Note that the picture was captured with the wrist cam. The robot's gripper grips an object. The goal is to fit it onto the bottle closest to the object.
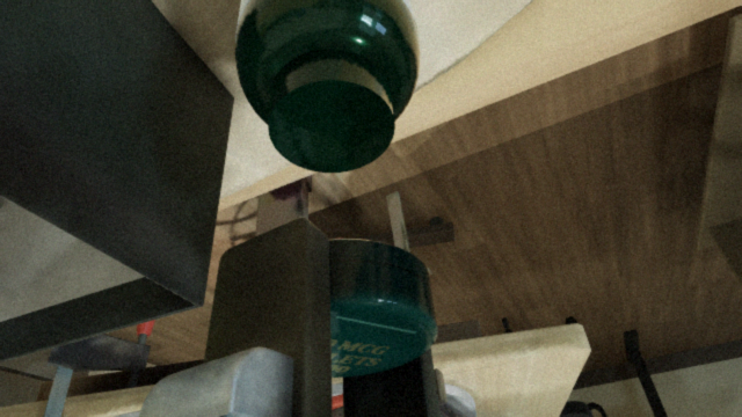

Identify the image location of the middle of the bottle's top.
(332, 131)
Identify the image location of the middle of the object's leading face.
(340, 286)
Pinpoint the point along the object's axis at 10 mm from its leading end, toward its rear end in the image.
(342, 329)
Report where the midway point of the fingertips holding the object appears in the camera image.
(335, 284)
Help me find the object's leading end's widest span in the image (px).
180 px
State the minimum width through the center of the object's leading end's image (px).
87 px
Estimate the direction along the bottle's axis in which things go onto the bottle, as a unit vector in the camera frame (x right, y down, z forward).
[-0.08, -0.80, 0.60]
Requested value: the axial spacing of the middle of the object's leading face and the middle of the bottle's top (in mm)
34.2 mm
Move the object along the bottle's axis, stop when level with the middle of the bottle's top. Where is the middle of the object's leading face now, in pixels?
(335, 172)
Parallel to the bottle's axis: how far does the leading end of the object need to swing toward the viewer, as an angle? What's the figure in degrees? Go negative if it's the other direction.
1
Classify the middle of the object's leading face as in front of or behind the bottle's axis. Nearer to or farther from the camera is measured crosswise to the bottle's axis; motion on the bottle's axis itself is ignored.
Behind
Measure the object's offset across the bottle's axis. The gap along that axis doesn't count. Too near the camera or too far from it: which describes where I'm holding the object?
Too far from it.
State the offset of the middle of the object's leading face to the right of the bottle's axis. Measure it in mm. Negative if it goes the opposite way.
0.4
